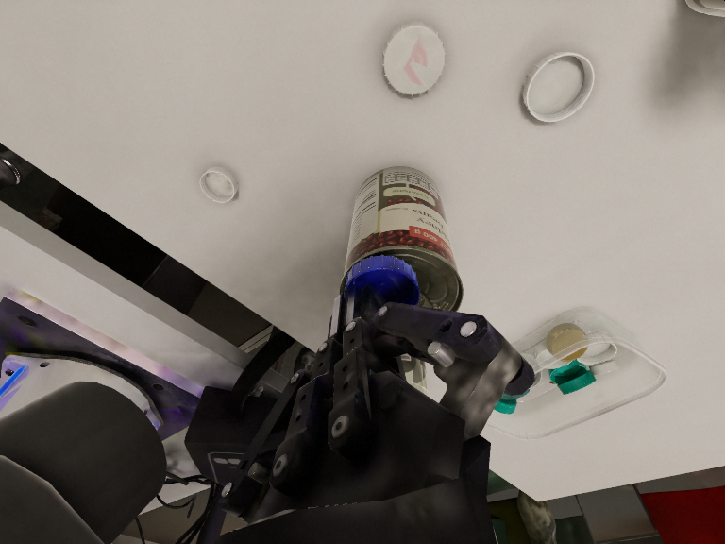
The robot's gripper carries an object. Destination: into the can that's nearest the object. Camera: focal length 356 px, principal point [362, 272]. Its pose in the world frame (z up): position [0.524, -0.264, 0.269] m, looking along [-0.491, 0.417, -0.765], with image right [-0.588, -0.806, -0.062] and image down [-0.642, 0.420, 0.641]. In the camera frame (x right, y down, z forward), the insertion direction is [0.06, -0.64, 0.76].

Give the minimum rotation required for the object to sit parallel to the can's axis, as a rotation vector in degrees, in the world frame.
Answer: [-1, 2, 0]
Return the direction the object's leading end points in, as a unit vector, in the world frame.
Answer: [0.04, 0.01, -1.00]
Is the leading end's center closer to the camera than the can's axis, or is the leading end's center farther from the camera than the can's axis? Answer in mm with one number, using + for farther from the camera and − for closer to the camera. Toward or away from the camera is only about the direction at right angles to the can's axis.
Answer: -22.7
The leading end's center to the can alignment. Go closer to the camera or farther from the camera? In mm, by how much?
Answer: 22.7 mm farther
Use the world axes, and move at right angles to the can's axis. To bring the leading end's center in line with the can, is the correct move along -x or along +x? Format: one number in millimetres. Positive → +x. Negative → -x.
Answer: -25.0
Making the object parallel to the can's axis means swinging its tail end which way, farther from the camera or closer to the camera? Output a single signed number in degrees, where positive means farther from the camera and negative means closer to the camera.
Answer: -2
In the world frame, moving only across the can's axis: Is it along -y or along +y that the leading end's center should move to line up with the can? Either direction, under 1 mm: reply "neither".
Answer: +y
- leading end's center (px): [381, 281]
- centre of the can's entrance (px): [400, 297]
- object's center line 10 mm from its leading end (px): [381, 294]
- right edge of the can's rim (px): [461, 297]
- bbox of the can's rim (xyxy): [341, 249, 461, 336]
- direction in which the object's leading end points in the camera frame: [0.03, -0.66, 0.75]
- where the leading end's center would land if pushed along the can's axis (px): [381, 268]
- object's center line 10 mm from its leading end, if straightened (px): [381, 294]
